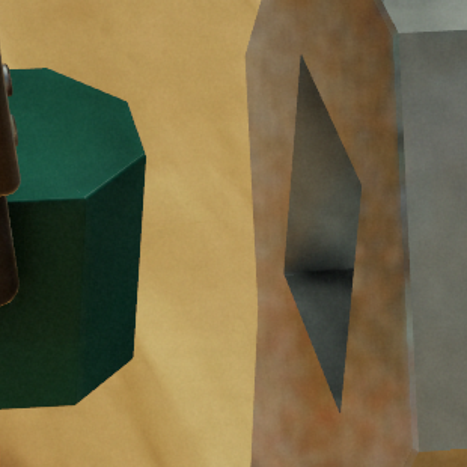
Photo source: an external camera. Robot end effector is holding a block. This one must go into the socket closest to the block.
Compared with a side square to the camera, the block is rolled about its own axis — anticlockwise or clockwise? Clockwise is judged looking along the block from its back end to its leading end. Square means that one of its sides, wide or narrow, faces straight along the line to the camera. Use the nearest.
clockwise
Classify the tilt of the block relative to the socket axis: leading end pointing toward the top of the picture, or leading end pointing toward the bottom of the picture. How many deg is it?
down, 0.3 degrees
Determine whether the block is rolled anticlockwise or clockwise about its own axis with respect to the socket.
clockwise
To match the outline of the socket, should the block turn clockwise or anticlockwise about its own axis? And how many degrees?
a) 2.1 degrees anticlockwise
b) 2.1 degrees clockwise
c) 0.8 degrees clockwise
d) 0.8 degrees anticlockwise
a
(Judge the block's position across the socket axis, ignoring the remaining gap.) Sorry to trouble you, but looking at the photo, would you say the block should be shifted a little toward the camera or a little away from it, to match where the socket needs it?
toward
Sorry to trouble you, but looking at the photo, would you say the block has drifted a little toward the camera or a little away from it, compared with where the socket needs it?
away
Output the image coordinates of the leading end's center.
(131, 231)
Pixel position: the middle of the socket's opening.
(320, 232)
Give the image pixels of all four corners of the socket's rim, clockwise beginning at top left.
(300, 52), (361, 185), (340, 415), (283, 273)
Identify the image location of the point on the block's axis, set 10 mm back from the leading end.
(67, 235)
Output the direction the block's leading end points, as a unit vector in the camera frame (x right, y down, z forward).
[0.98, -0.06, 0.19]
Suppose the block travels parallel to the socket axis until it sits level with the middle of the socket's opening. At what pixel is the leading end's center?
(314, 220)
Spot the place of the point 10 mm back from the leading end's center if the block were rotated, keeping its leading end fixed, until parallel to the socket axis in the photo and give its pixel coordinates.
(67, 235)
